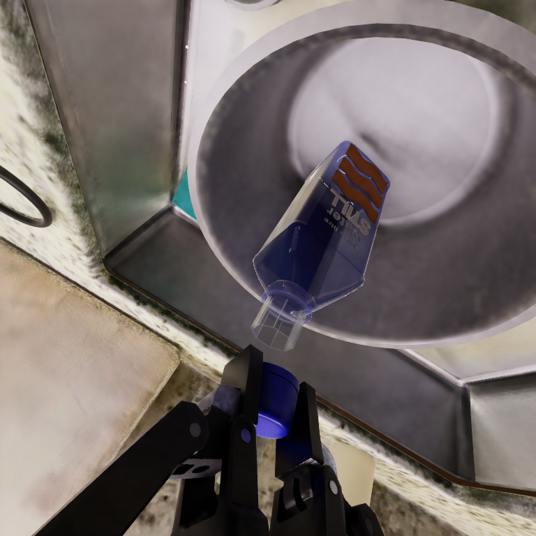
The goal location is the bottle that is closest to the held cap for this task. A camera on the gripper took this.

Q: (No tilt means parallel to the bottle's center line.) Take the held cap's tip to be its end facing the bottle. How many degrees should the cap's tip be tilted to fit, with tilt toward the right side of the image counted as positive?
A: 8°
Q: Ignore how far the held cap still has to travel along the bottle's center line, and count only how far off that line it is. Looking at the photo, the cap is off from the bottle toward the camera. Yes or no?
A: No
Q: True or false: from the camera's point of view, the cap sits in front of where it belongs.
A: False
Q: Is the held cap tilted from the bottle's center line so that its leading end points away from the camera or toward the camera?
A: Away
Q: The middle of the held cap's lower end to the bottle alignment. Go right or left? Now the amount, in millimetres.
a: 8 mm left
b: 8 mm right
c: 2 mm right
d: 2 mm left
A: a
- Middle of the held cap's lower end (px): (268,379)
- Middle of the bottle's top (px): (271,337)
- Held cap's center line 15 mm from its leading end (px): (260,409)
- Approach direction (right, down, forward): [0.41, -0.68, 0.60]
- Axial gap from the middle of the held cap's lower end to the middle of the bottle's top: 20 mm
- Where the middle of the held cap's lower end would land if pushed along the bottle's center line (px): (283,346)
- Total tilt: 12°
